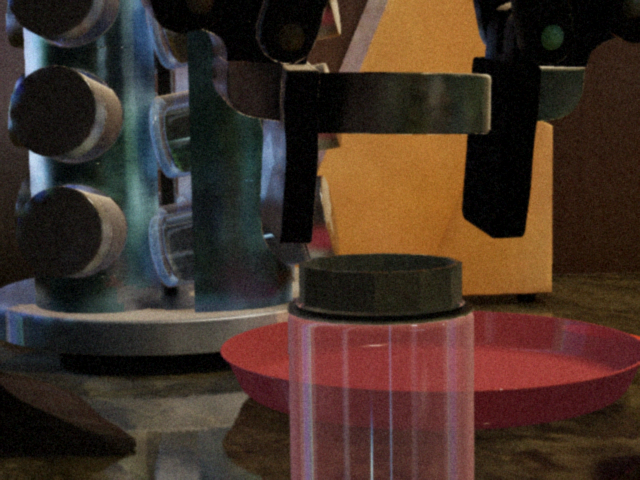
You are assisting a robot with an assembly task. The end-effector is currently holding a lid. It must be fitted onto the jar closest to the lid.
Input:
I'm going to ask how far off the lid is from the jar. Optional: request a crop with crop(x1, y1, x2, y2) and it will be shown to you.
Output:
crop(190, 0, 550, 360)
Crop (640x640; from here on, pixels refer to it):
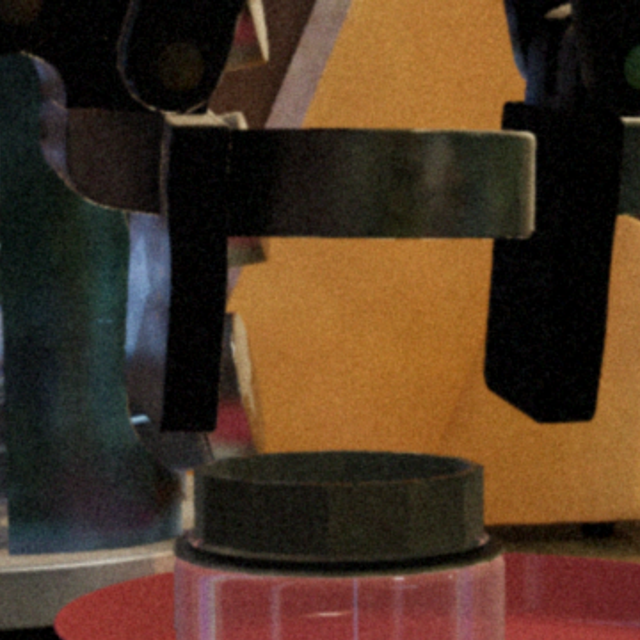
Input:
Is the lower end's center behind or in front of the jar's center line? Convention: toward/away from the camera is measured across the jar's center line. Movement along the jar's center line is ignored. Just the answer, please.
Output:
in front
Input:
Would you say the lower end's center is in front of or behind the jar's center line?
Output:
in front
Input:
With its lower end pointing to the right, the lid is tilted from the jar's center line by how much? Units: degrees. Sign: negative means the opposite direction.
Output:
-1.2
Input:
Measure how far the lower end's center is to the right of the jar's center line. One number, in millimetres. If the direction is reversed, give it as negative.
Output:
+2.8
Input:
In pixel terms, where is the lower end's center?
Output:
(356, 235)
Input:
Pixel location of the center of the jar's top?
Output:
(337, 466)
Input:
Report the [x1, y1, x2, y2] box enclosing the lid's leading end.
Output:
[181, 232, 532, 239]
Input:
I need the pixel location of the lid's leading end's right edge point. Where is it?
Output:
(533, 236)
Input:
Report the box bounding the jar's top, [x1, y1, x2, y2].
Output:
[195, 449, 480, 484]
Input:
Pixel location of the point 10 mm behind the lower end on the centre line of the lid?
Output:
(357, 154)
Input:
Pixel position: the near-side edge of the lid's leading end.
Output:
(357, 238)
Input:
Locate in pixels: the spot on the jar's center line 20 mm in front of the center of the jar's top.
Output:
(335, 312)
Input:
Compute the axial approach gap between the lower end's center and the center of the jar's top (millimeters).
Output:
30.0
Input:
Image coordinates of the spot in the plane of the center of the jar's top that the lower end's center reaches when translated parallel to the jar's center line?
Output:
(359, 475)
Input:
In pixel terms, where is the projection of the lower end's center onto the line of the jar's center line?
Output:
(334, 234)
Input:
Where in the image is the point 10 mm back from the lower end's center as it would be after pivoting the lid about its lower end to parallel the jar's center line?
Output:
(356, 154)
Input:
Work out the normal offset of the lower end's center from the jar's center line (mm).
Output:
10.4
